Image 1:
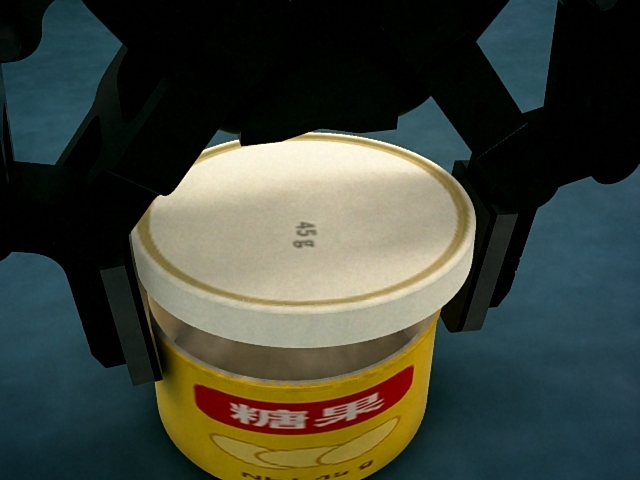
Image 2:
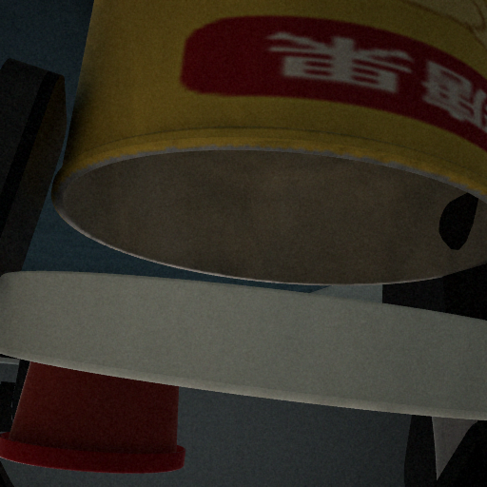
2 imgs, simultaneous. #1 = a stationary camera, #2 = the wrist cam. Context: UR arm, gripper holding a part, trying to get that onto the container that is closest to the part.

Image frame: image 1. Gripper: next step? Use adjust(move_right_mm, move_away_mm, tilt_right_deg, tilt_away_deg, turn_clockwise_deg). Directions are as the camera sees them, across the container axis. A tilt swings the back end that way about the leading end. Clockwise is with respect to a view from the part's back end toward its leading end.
adjust(-2.7, 3.9, 1, -5, 0)
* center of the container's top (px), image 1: [292, 275]
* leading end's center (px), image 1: [304, 241]
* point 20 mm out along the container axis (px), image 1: [292, 206]
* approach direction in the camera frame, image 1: [-0.02, 0.79, 0.61]
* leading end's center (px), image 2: [269, 315]
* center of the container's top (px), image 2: [277, 240]
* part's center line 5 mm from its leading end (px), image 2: [265, 349]
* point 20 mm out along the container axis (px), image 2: [267, 364]
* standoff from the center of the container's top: 13 mm
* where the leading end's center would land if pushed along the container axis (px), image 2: [276, 232]
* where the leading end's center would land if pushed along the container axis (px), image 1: [303, 285]
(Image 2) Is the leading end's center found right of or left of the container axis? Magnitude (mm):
0 mm
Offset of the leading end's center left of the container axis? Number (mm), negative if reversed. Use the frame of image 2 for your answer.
0
